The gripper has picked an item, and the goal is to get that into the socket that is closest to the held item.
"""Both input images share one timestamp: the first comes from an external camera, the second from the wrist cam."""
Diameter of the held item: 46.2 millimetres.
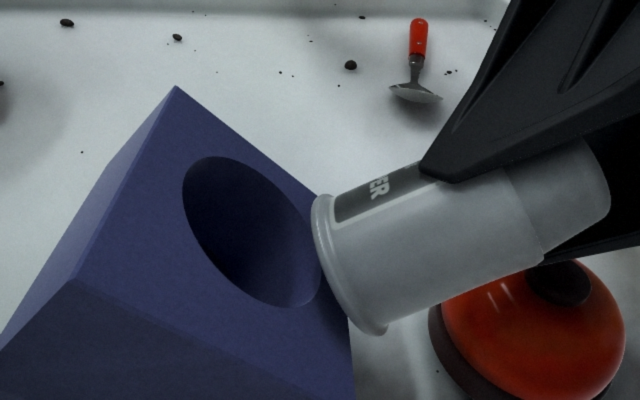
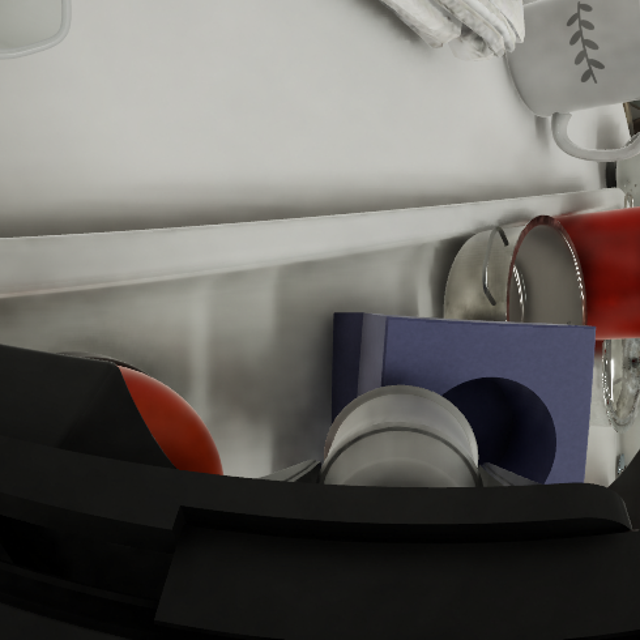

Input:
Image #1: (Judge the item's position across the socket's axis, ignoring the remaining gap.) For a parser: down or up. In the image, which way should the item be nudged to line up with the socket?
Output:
up
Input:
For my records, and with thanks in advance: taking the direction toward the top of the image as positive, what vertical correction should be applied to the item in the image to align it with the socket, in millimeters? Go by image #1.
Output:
+25 mm
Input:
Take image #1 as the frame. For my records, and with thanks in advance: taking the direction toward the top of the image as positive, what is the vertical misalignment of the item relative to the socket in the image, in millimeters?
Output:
-25 mm
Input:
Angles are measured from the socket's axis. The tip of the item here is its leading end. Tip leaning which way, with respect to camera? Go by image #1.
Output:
Toward the camera.
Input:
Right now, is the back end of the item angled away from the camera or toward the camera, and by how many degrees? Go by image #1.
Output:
Away from the camera, 7 degrees
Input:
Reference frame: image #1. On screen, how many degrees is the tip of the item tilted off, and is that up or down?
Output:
12°, up
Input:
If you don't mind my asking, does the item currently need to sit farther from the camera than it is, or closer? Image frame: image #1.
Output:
closer
